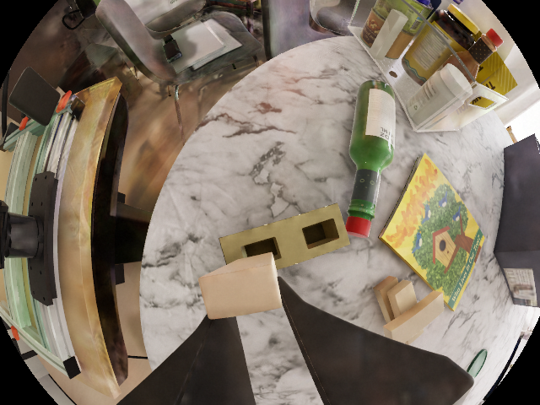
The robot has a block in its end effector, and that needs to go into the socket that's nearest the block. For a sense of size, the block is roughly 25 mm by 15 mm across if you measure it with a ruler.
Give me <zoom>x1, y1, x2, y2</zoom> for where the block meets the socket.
<zoom>210, 220, 310, 320</zoom>
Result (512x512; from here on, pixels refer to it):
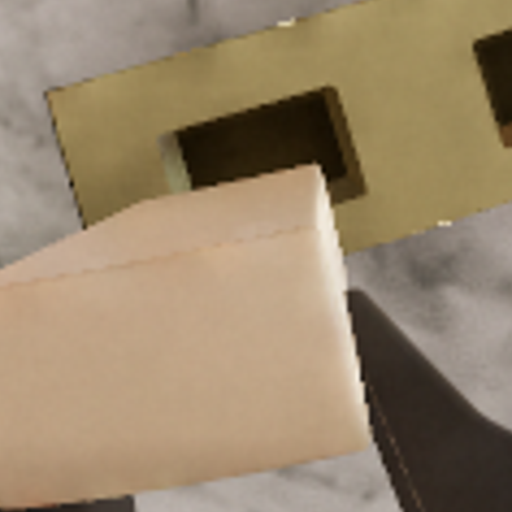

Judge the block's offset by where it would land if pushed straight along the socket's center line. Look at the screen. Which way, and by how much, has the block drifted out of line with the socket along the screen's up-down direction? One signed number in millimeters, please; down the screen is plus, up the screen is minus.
+9.0 mm

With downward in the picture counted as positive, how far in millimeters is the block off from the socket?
+9.0 mm

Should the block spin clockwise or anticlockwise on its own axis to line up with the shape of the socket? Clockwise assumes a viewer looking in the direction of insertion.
Anticlockwise

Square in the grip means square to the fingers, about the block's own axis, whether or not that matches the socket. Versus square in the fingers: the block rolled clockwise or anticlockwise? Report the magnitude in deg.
6° clockwise

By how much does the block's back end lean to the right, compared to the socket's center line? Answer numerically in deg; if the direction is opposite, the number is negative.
-3

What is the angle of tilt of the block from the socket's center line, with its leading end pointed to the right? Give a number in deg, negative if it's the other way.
+3
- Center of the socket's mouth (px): [262, 166]
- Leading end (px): [239, 237]
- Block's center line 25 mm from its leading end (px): [222, 265]
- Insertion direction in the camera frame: [-0.05, 0.17, 0.98]
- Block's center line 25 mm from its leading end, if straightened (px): [236, 269]
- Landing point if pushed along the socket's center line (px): [240, 228]
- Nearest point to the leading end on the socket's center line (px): [262, 171]
